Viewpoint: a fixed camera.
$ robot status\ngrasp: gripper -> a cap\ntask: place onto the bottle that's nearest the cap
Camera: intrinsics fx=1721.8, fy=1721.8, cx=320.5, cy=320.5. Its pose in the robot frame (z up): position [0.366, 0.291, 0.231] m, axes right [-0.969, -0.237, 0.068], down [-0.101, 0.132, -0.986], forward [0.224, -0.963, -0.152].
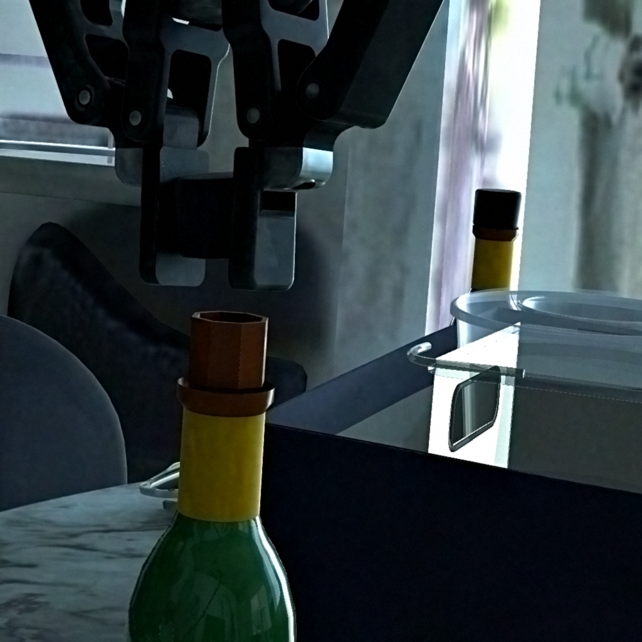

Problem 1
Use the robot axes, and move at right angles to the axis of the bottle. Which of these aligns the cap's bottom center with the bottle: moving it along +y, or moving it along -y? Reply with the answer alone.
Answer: -y

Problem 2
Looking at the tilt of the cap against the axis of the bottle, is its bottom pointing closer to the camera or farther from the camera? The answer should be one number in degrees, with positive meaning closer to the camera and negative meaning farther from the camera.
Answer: 0

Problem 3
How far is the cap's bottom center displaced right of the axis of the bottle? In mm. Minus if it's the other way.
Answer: -1.9

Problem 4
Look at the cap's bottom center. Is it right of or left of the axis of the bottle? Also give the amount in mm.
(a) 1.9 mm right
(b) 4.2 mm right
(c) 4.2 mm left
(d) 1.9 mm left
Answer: d

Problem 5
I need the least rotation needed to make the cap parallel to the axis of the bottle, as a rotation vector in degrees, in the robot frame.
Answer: [2, -6, 0]

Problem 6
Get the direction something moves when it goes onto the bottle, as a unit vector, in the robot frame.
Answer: [0.00, 0.00, -1.00]

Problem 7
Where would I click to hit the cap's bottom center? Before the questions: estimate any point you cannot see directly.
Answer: [226, 253]

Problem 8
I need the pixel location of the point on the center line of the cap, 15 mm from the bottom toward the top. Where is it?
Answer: [223, 199]

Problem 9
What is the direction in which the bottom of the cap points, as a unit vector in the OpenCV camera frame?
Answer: [0.05, 0.99, 0.16]

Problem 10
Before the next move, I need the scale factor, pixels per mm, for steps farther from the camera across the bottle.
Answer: 0.6

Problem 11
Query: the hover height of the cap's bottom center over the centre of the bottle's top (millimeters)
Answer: 17.8

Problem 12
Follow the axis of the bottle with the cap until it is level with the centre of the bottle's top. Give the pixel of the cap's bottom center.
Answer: [223, 318]

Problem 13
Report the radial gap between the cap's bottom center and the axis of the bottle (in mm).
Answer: 3.3
